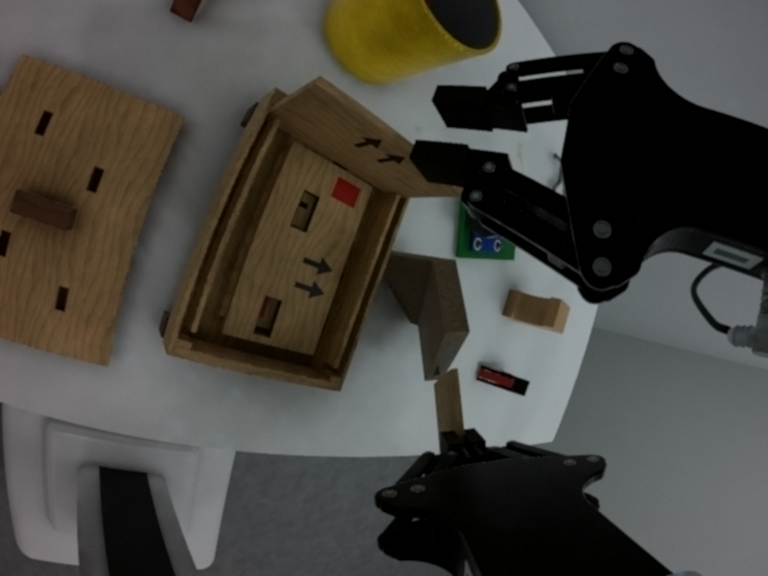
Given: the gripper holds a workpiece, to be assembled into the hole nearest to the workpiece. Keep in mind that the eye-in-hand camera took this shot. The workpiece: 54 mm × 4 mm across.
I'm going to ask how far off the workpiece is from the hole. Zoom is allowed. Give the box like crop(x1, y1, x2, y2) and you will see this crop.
crop(380, 310, 510, 440)
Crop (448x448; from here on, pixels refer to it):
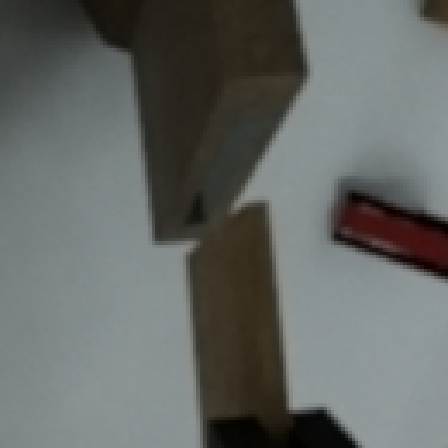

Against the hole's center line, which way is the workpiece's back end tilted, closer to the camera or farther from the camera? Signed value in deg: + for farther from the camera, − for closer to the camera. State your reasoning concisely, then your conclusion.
If it were straight, the workpiece would be seen about 75° from end-on
It's seen about 82° from end-on
Its back end leans 82 - 75 = 7° farther from the camera, so its leading end points closer to the camera
Final answer: 7

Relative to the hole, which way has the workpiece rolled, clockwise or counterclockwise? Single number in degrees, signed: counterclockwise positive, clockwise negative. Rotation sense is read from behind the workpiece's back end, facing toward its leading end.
-1

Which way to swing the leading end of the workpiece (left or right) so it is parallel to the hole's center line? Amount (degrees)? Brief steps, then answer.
Leading end at (221, 230)
20 mm back along its center line: (233, 345)
If it were straight, that would be at (236, 343)
The difference has a component of 3.8 px left
At about 5.98 px/mm, that's 3.8 / 5.98 = 0.6 mm
Its back end leans asin(0.6 / 20) = 2° that way, so its leading end points right
Final answer: 2° left
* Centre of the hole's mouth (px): (216, 181)
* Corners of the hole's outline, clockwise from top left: (230, 127), (260, 124), (205, 225), (181, 227)
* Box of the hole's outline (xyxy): [181, 124, 260, 227]
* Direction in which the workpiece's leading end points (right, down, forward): [-0.06, -0.92, 0.39]
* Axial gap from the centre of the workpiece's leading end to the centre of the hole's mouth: 8.9 mm
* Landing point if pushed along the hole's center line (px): (215, 181)
